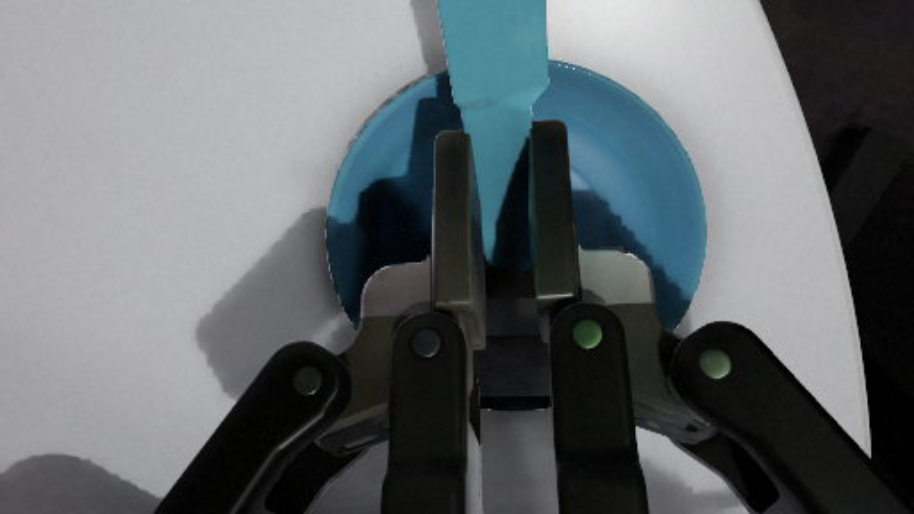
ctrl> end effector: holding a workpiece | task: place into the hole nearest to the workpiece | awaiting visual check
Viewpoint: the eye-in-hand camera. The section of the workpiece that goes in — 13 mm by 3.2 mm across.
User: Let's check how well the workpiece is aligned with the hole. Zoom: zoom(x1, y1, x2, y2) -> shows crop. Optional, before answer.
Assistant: zoom(390, 70, 640, 320)
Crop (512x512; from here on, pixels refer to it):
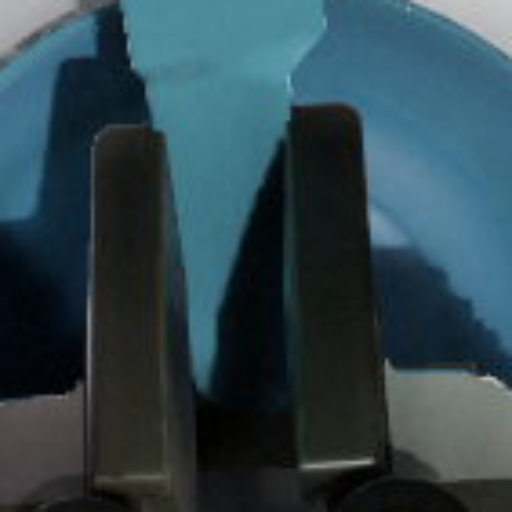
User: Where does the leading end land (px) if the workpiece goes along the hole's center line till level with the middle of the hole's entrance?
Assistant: [257, 414]
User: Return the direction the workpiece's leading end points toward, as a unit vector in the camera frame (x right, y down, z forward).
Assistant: [0.13, 0.55, 0.82]
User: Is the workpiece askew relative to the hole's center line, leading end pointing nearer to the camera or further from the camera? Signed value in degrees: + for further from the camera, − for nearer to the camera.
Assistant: 4
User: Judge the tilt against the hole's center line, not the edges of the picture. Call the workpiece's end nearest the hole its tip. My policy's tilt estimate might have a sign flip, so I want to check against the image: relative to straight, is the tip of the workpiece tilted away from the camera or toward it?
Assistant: The tip is tilted away from the camera.
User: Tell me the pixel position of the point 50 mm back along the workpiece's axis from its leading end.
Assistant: [218, 101]
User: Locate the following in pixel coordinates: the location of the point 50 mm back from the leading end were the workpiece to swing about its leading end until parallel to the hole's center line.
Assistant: [213, 76]
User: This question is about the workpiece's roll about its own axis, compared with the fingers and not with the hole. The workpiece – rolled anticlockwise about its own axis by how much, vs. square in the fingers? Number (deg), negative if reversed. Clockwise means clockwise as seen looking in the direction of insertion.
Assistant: -3
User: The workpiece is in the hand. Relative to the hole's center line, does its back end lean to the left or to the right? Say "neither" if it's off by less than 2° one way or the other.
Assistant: neither
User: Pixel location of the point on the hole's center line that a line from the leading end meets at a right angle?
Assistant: [255, 427]
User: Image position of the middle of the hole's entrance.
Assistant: [256, 436]
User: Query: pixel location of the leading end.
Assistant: [256, 404]
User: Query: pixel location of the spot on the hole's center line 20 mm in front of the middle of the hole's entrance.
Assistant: [241, 326]
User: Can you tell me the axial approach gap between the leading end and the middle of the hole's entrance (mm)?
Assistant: 1.9 mm
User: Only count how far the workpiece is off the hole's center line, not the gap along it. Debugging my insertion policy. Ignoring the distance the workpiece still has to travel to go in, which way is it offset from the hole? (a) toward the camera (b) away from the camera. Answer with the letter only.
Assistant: b
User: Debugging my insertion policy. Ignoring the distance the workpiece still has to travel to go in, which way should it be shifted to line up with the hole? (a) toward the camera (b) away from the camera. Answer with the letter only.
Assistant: a
